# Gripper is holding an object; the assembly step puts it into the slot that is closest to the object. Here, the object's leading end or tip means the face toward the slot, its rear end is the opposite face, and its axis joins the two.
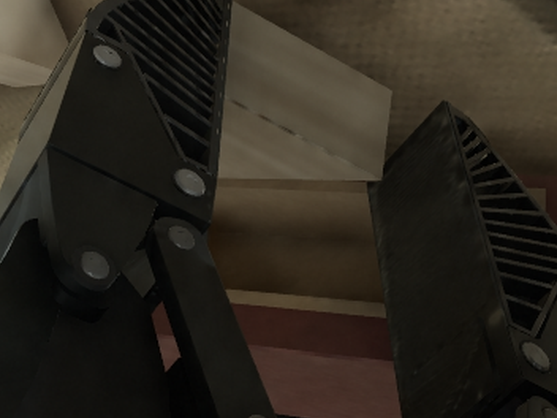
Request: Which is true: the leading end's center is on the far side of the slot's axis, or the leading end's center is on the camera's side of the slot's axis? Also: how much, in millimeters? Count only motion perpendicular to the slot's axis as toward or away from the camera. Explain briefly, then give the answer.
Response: Leading end at (223, 134), slot at (325, 242)
Gap along the axis ≈ 27.1 mm
Pushed straight in, it lands at (254, 203)
Its miss has a component of 62.0 px away from the camera
Scale that way ≈ 3.61 px/mm
Offset = 62.0 / 3.61 = 17.2 mm
=> Far side, 17.2 mm
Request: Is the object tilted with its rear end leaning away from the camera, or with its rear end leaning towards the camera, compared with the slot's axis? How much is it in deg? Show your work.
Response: Leading end at (223, 134)
10 mm back along its center line: (211, 104)
If it were straight, that would be at (210, 105)
The difference has a component of 0.9 px away from the camera
At about 3.43 px/mm, that's 0.9 / 3.43 = 0.3 mm
Its rear end leans asin(0.3 / 10) = 2° that way, so its leading end points towards the camera
=> Away, 2°
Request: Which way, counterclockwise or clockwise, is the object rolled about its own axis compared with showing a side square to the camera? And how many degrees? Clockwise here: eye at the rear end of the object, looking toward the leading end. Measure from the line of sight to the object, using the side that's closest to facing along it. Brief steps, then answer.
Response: Across its leading end, its midline runs from (79, 134) to (387, 134)
Square to the camera, that would run from (73, 194) to (374, 74)
So it's rolled about 29° clockwise
=> Clockwise, 29°
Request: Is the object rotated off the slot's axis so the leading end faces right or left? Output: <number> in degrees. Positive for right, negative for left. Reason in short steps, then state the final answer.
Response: Leading end at (223, 134)
10 mm back along its center line: (211, 104)
If it were straight, that would be at (210, 105)
The difference has a component of 1.3 px right
At about 4.72 px/mm, that's 1.3 / 4.72 = 0.3 mm
Its rear end leans asin(0.3 / 10) = 2° that way, so its leading end points left
=> -2
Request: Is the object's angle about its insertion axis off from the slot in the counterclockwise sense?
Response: Yes.
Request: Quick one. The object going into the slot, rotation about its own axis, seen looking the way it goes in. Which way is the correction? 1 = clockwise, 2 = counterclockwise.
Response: 1
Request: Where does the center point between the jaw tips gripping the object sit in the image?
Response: (278, 68)
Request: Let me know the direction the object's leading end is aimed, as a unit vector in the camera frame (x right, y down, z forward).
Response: [0.30, 0.70, 0.65]
